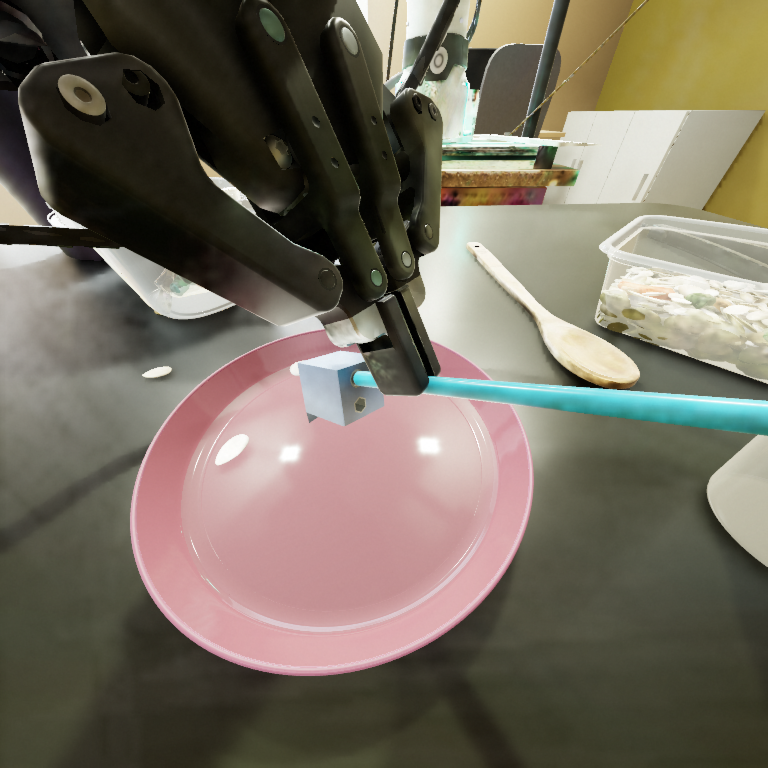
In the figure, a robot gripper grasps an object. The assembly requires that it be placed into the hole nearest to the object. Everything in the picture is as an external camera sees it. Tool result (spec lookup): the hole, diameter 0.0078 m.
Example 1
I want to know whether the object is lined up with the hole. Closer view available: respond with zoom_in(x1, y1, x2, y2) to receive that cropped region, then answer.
zoom_in(310, 340, 410, 440)
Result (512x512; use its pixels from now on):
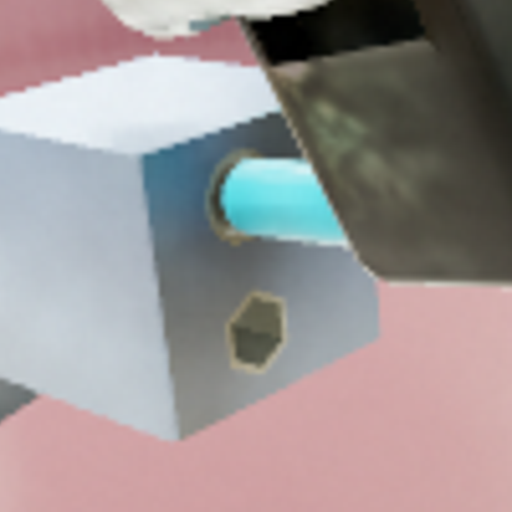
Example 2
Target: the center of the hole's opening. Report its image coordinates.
(241, 196)
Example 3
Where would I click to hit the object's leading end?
(246, 196)
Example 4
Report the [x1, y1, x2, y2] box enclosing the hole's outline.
[211, 156, 270, 235]
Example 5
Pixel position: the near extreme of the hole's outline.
(212, 190)
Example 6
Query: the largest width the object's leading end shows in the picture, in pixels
76 px
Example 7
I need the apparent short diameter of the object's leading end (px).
55 px
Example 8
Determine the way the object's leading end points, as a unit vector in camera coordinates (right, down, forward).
[-0.75, -0.08, 0.66]
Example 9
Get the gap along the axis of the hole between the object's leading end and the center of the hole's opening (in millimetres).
3.7 mm
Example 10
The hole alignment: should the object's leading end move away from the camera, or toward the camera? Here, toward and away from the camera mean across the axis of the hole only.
away
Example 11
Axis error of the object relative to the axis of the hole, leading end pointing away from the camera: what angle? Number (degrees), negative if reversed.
0.9
